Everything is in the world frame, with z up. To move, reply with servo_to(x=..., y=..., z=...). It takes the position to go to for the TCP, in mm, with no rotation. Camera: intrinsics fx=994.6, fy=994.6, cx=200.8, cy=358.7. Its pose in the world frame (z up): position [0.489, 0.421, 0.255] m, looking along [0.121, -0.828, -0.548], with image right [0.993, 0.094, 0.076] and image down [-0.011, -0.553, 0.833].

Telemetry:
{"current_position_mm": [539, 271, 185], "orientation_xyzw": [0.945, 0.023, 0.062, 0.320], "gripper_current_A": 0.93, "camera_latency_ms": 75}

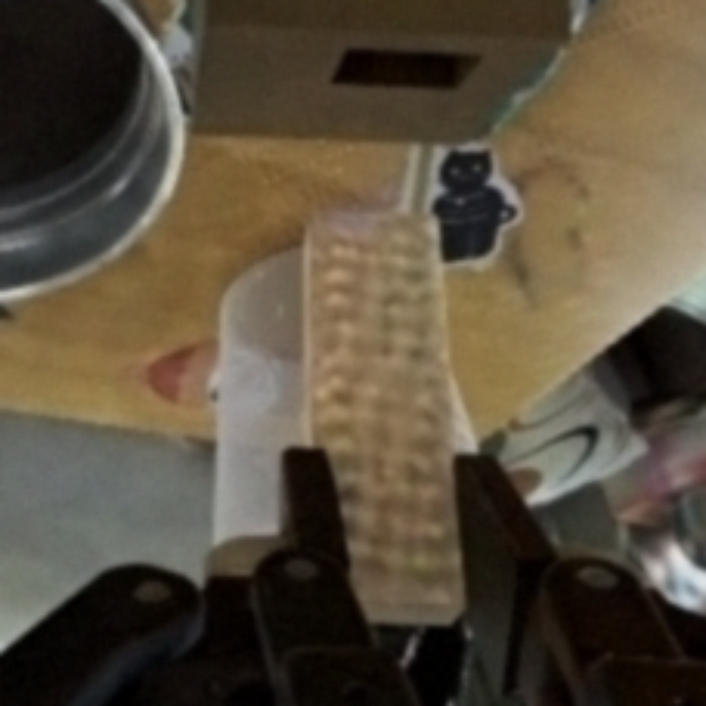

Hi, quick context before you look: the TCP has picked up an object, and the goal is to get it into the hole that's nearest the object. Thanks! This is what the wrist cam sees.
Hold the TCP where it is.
servo_to(x=539, y=271, z=185)
